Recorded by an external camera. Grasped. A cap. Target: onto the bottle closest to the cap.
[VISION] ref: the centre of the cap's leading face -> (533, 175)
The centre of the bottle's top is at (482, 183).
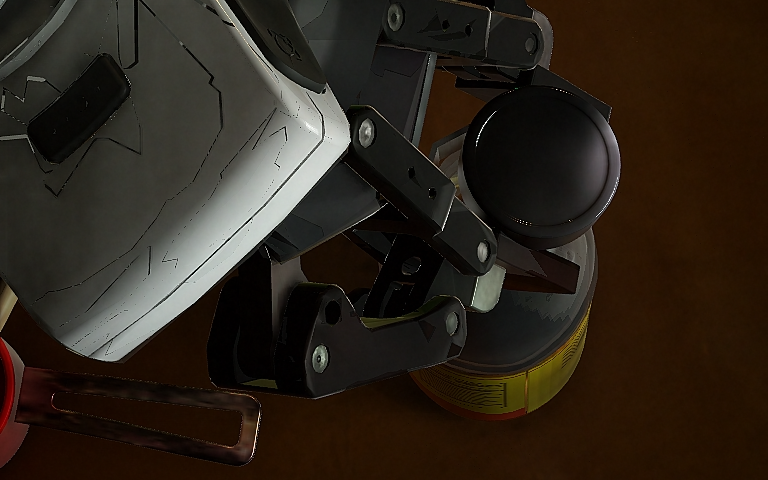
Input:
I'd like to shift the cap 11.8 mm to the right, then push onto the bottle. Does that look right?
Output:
No. That move goes the wrong way. Swing the cap's top 7 degrees to the left, pivoting on its leading end. Shift the cap 11.8 mm to the left. Then slide it straight on.
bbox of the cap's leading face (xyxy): [457, 102, 609, 250]
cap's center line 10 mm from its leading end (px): (538, 167)
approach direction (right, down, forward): [0.05, 0.20, 0.98]
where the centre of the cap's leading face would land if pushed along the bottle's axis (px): (533, 181)
